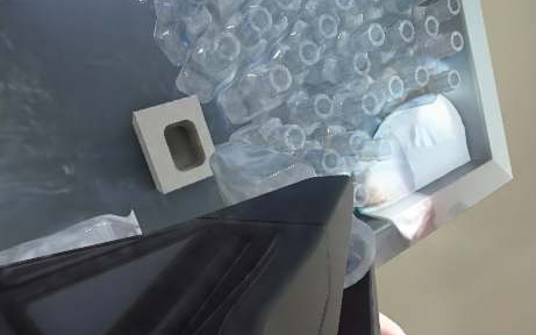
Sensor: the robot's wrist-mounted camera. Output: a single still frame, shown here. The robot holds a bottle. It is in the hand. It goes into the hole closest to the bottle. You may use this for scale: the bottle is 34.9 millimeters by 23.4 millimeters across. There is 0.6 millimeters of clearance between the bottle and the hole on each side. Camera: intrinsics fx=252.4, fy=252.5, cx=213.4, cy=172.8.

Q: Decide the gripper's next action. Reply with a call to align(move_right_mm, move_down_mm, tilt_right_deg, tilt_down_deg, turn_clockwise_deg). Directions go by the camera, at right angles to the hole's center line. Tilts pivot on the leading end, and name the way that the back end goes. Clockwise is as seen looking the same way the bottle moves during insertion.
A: align(-14.8, -20.4, 6, -11, 5)
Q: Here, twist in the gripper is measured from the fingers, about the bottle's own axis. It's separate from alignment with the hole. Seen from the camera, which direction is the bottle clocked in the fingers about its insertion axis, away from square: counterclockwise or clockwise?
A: clockwise
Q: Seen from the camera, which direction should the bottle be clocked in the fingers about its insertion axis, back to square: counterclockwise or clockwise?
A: counterclockwise
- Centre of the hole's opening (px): (185, 145)
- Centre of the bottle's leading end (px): (236, 175)
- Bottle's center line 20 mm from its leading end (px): (249, 185)
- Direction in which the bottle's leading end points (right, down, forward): [-0.21, -0.22, 0.95]
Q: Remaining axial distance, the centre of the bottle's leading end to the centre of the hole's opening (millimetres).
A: Unclear when looking along the axis: about 57 to 77 mm. A look from the side would help.
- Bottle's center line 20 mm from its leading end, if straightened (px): (253, 176)
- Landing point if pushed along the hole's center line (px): (204, 173)
